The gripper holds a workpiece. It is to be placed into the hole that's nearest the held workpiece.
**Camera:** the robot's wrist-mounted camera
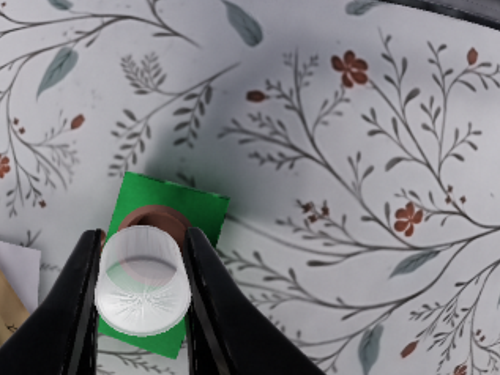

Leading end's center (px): [141, 261]
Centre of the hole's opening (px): [155, 246]
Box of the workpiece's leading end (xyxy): [101, 225, 180, 295]
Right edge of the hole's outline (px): [190, 246]
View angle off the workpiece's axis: 25°
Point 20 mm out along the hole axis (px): [141, 255]
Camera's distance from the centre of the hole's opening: 13.4 cm
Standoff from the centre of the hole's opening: 19 mm
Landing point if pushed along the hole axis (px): [154, 251]
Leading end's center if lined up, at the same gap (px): [142, 255]
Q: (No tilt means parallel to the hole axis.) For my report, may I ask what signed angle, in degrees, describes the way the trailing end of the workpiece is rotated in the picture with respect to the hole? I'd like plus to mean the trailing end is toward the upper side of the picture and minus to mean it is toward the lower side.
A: -12°
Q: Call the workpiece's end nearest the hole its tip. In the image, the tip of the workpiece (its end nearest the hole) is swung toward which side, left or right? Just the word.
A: left
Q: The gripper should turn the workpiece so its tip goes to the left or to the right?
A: So the tip goes to the right.
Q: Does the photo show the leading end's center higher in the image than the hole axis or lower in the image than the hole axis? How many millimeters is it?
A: Lower, 2 mm
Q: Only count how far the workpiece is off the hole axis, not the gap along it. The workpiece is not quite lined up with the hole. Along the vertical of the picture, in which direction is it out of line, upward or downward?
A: Downward
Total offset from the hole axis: 2 mm
